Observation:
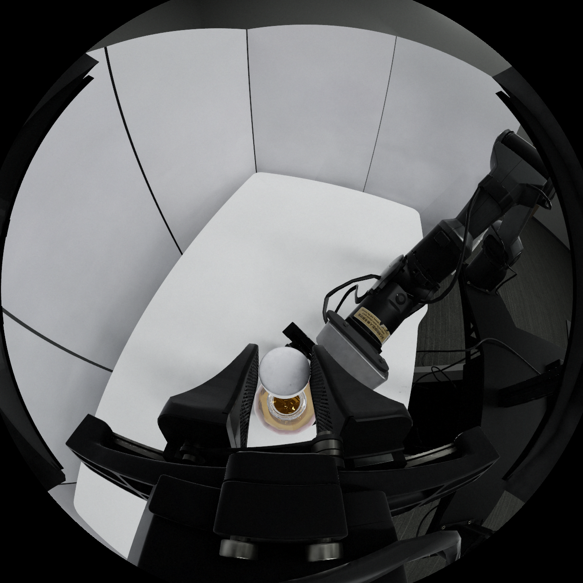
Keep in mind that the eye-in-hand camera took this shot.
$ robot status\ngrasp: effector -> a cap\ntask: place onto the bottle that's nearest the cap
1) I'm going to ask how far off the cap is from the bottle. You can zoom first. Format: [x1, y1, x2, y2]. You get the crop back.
[230, 330, 350, 450]
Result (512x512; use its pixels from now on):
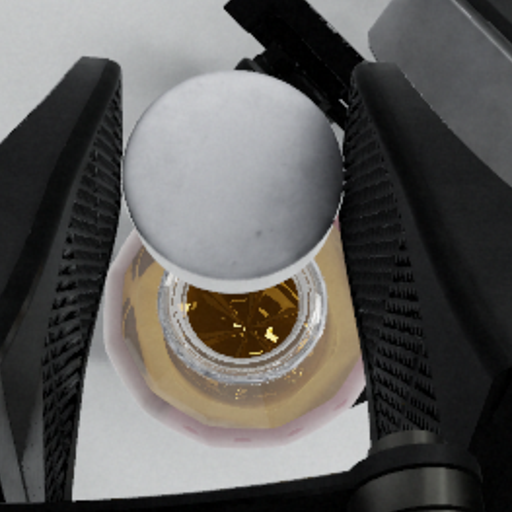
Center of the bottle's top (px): [240, 300]
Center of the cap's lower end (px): [233, 193]
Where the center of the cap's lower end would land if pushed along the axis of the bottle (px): [235, 213]
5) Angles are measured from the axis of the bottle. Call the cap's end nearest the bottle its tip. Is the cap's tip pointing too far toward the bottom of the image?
Yes
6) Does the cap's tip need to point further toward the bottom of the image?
No
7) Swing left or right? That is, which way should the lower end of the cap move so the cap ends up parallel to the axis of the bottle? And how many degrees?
1° right
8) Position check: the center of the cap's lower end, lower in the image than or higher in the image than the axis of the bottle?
Higher
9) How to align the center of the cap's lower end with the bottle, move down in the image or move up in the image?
Down
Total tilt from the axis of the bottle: 5°
